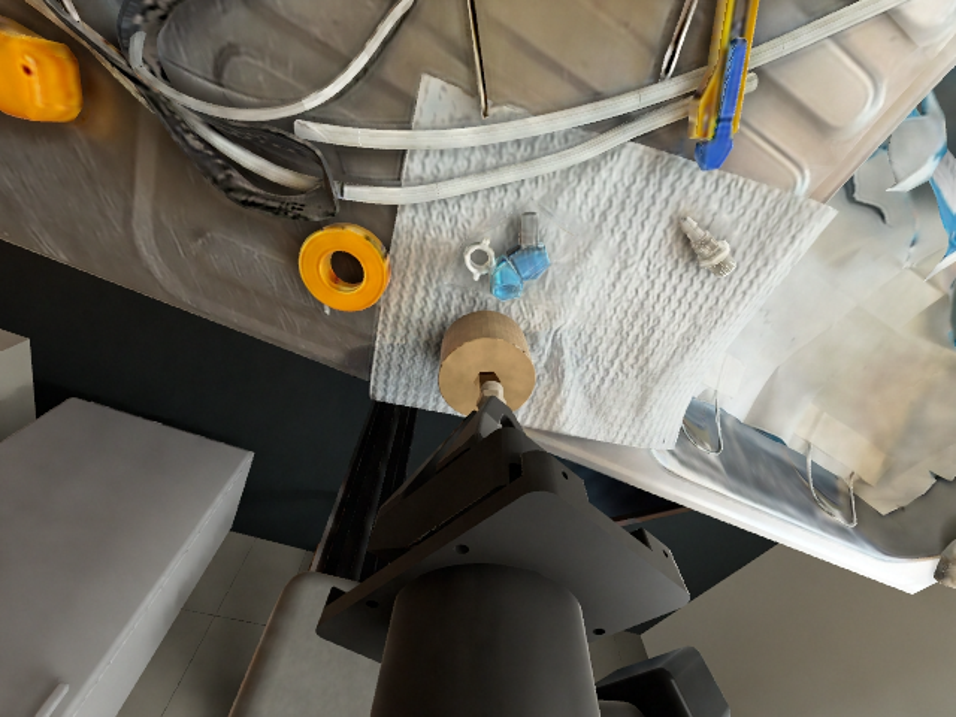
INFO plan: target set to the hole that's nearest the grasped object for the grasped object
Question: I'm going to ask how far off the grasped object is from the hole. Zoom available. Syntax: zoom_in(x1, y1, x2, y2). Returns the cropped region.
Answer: zoom_in(430, 300, 580, 450)
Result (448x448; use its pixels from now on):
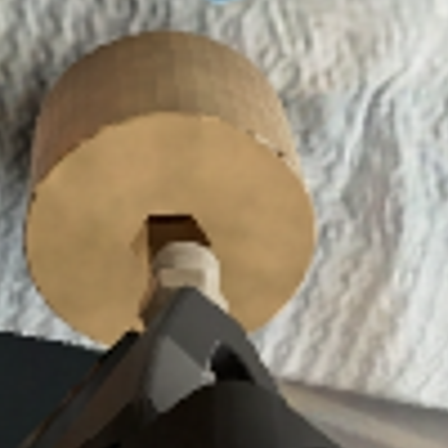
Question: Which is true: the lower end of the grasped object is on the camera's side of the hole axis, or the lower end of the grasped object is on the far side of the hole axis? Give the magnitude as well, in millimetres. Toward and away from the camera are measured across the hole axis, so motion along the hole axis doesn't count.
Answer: 5.4 mm to the camera's side
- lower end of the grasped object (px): (185, 268)
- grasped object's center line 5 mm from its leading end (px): (184, 282)
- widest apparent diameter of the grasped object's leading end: 68 px
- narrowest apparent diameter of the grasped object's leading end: 57 px
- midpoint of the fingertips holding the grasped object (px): (182, 329)
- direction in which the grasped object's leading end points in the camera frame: [0.07, -0.46, 0.88]
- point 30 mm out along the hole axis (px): (178, 333)
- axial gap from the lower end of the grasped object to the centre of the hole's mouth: 16.9 mm
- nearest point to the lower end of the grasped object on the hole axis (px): (174, 292)
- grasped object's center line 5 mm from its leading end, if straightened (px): (186, 283)
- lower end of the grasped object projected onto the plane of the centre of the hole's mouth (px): (180, 222)
